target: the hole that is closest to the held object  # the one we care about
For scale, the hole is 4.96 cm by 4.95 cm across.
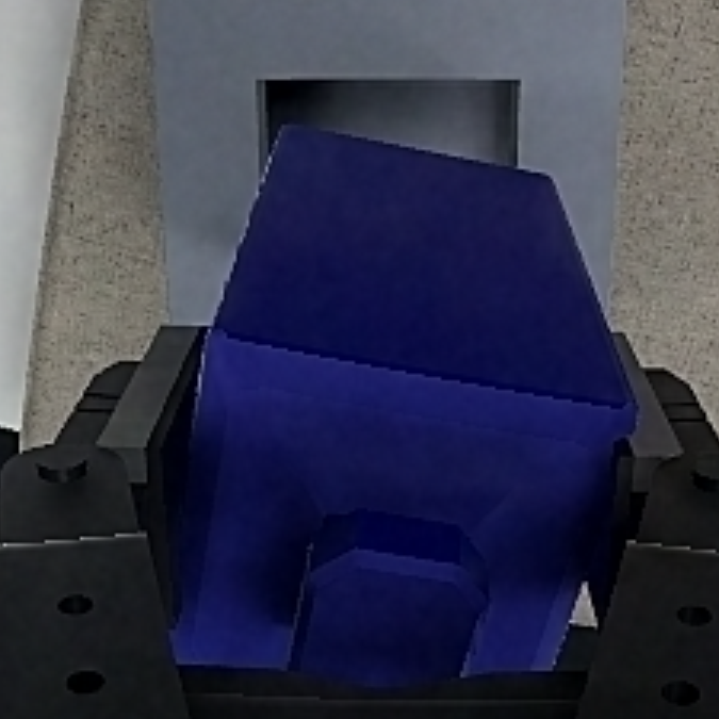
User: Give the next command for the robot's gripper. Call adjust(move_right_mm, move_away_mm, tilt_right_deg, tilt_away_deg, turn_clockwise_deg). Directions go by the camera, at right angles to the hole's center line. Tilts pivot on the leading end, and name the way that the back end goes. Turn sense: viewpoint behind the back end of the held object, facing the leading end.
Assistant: adjust(-0.7, -0.3, 0, 0, -12)
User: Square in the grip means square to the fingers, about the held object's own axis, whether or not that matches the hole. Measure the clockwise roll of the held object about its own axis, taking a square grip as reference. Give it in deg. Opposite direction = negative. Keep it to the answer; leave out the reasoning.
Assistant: 11
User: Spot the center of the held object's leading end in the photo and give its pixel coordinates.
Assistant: (391, 274)
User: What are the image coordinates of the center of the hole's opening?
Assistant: (388, 203)
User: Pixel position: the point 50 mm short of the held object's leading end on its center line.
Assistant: (388, 425)
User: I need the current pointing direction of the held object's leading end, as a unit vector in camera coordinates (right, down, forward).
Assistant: [0.00, -0.29, 0.96]
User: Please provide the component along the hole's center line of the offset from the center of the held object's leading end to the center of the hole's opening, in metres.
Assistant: 0.0346 m
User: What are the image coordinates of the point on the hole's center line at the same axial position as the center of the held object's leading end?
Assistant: (387, 272)
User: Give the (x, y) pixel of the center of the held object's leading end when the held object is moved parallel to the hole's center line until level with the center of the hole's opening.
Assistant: (391, 205)
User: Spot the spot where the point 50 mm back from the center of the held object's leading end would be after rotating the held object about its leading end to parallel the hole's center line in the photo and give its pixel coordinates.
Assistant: (391, 425)
